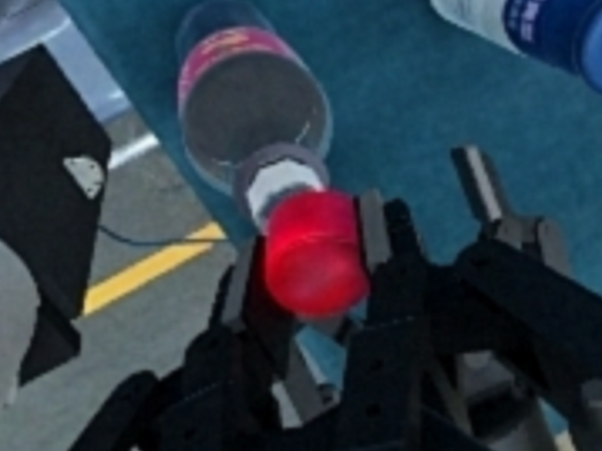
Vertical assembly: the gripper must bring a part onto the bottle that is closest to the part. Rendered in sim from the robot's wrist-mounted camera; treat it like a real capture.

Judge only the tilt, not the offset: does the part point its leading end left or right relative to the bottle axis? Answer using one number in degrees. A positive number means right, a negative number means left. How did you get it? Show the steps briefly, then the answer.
Leading end at (318, 232)
10 mm back along its center line: (320, 255)
If it were straight, that would be at (327, 250)
The difference has a component of 8.1 px left
At about 3.67 px/mm, that's 8.1 / 3.67 = 2.2 mm
Its tail end leans asin(2.2 / 10) = 13° that way, so its leading end points right
Answer: 13
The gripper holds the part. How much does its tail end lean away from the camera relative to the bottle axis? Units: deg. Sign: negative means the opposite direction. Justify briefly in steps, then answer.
Leading end at (318, 232)
10 mm back along its center line: (320, 255)
If it were straight, that would be at (327, 250)
The difference has a component of 2.4 px away from the camera
At about 3.02 px/mm, that's 2.4 / 3.02 = 0.8 mm
Its tail end leans asin(0.8 / 10) = 5° that way, so its leading end points toward the camera
Answer: 5
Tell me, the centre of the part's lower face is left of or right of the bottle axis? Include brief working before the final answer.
Leading end at (318, 232), bottle at (293, 217)
Gap along the axis ≈ 13.8 mm
Pushed straight on, it lands at (308, 209)
Its miss has a component of 16.8 px right
Scale that way ≈ 3.27 px/mm
Offset = 16.8 / 3.27 = 5.1 mm
Answer: right
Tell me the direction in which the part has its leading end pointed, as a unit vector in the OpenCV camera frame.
[-0.07, -0.51, 0.86]
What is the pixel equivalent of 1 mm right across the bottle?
3.3
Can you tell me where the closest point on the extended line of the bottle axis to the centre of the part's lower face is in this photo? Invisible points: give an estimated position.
(302, 240)
